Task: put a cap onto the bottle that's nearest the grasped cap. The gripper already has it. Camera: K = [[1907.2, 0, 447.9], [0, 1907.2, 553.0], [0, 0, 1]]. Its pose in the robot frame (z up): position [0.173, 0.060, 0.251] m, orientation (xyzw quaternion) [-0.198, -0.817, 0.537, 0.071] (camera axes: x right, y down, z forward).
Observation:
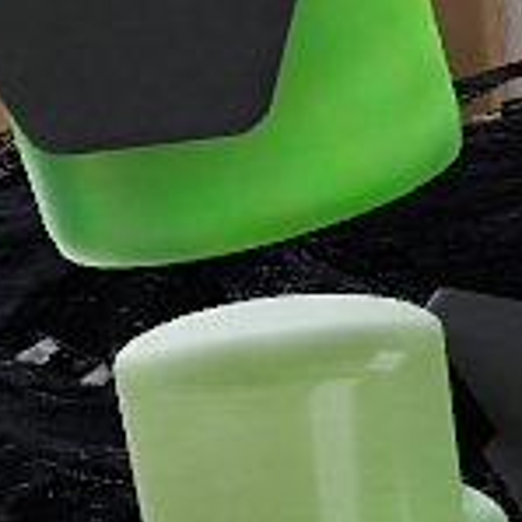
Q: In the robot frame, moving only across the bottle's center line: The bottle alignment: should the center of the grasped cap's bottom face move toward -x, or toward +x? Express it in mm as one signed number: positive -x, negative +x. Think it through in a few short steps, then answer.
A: Move to the right ≈ -0.2 mm, along [-0.96, 0.29, 0.00]
Move further from the camera ≈ -0.6 mm, along [-0.29, -0.96, 0.00]
x: -0.2 × -0.96 + -0.6 × -0.29 = 0.4 mm
Answer: -0.4
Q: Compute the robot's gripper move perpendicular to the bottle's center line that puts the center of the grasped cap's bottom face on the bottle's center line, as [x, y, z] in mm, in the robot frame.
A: [0.4, 0.5, 0.0]
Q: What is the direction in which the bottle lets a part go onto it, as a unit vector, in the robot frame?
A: [0.00, 0.00, -1.00]
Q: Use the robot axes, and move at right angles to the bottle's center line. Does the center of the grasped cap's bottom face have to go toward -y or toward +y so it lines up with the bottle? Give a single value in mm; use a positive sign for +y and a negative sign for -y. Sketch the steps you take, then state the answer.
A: Move to the right ≈ -0.2 mm, along [-0.96, 0.29, 0.00]
Move further from the camera ≈ -0.6 mm, along [-0.29, -0.96, 0.00]
y: -0.2 × 0.29 + -0.6 × -0.96 = 0.5 mm
Answer: 0.5
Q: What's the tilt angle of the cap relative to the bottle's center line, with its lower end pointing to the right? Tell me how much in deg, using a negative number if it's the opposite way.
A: 8
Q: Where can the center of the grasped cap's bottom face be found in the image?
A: [259, 191]
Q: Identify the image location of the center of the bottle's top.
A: [278, 343]
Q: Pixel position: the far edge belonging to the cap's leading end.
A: [253, 146]
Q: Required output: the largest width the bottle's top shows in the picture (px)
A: 331 px
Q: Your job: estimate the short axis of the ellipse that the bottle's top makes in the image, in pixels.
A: 101 px
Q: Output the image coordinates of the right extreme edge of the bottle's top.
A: [442, 321]
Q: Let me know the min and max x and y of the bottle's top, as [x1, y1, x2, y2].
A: [114, 293, 442, 402]
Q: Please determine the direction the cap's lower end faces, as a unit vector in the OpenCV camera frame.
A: [0.23, 0.88, 0.42]
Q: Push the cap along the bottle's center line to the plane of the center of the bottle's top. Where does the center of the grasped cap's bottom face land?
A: [280, 340]
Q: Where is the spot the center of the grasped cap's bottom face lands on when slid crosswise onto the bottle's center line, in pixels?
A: [256, 193]
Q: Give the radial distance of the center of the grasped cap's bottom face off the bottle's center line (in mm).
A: 0.7 mm
